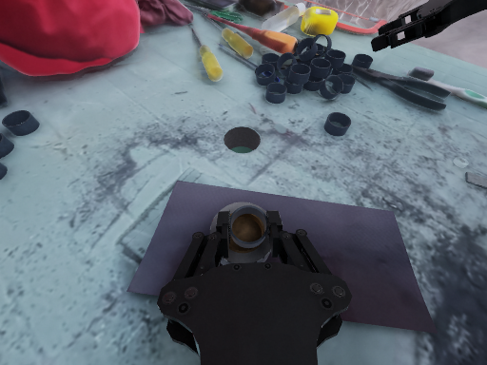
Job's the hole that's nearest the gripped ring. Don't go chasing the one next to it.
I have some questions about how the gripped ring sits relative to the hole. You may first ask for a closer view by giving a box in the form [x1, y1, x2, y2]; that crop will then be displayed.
[190, 170, 290, 270]
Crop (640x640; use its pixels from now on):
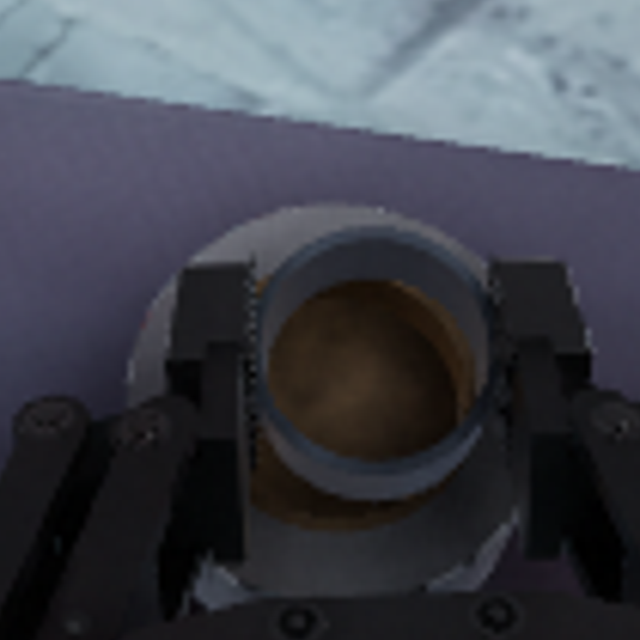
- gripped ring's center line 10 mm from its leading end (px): (373, 356)
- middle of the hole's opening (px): (337, 388)
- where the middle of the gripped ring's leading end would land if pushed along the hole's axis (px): (370, 390)
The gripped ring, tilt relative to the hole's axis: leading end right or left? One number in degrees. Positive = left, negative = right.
-1
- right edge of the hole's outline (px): (466, 402)
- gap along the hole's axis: 4 mm
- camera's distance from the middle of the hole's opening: 18.4 cm
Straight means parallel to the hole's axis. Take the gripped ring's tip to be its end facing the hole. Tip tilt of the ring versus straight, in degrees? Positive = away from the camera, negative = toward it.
+7°
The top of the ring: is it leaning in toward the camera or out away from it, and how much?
In toward the camera, 7 degrees
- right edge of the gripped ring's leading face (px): (490, 391)
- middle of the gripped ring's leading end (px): (371, 379)
